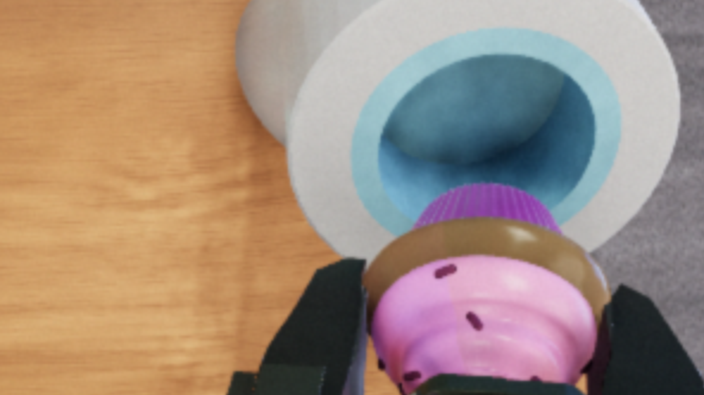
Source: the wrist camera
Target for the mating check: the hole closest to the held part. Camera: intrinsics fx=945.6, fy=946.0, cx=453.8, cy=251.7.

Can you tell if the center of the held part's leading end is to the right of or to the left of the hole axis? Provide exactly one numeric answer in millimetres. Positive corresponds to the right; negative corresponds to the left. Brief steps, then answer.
Leading end at [486, 230], hole at [488, 152]
Gap along the axis ≈ 23.0 mm
Pushed straight in, it lands at [469, 168]
Its miss has a component of 22.9 px to the left
Scale that way ≈ 4.18 px/mm
Offset = 22.9 / 4.18 = 5.5 mm
So: -5.5
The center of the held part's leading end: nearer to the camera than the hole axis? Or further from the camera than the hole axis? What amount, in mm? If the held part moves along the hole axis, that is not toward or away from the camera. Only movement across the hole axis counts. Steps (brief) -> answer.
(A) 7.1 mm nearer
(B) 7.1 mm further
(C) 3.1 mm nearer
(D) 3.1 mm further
Leading end at [486, 230], hole at [488, 152]
Gap along the axis ≈ 23.0 mm
Pushed straight in, it lands at [469, 168]
Its miss has a component of 10.2 px further from the camera
Scale that way ≈ 3.29 px/mm
Offset = 10.2 / 3.29 = 3.1 mm
So: D
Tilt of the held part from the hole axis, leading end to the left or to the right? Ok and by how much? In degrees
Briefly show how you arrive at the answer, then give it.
Leading end at [486, 230]
30 mm back along its center line: [483, 335]
If it were straight, that would be at [514, 328]
The difference has a component of 31.6 px to the left
At about 4.99 px/mm, that's 31.6 / 4.99 = 6.3 mm
Its rear end leans asin(6.3 / 30) = 12° that way, so its leading end points to the right
So: 12° right
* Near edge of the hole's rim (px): [461, 59]
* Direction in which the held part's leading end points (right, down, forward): [0.04, -0.72, 0.70]
